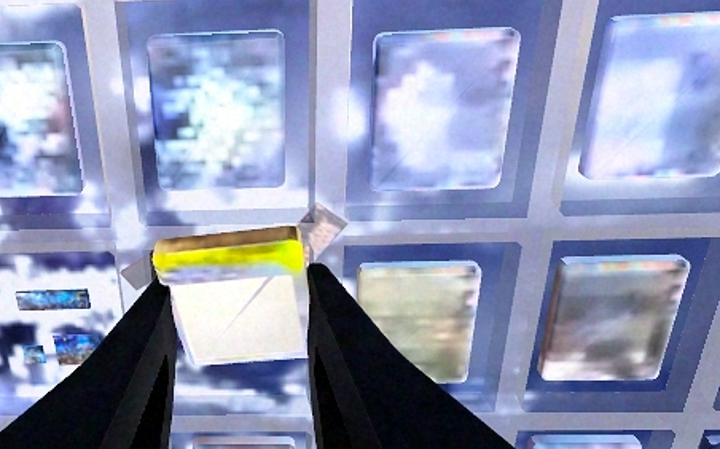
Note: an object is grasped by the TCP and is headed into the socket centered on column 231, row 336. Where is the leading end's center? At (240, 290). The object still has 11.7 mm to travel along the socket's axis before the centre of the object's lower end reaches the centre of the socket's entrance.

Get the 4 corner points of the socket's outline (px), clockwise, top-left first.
(141, 249), (314, 245), (312, 414), (160, 415)
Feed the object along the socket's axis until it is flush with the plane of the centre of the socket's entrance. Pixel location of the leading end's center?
(240, 256)
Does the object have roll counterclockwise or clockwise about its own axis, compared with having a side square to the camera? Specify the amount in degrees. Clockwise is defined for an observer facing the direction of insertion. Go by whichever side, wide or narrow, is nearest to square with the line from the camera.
10 degrees counterclockwise
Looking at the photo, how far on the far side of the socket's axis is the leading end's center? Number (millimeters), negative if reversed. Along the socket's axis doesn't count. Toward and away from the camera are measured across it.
-21.1
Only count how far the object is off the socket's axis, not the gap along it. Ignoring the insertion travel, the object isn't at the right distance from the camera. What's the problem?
It's too close to the camera.
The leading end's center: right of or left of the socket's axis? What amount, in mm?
1.6 mm right
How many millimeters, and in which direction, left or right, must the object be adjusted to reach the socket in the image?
1.6 mm, left
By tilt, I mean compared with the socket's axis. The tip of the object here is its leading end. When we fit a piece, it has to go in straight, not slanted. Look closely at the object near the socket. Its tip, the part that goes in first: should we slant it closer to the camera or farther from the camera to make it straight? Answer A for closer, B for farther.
B
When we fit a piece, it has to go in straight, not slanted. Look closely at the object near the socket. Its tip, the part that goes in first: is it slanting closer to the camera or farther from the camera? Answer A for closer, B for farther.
A
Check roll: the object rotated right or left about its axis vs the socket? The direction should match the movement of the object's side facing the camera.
Left
